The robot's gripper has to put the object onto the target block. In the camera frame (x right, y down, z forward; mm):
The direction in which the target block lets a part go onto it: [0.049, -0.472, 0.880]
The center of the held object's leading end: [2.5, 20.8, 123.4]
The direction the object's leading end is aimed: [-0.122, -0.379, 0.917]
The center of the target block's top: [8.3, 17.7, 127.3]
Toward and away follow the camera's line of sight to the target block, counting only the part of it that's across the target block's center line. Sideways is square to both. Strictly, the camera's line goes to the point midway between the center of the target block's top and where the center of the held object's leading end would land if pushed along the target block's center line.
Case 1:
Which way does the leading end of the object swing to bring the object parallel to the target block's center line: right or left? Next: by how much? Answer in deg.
10° right
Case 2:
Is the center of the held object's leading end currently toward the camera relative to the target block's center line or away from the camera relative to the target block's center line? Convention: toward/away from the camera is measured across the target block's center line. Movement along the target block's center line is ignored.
Away
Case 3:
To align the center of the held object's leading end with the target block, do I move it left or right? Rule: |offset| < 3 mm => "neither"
Right
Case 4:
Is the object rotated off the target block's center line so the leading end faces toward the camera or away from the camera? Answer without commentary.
Away
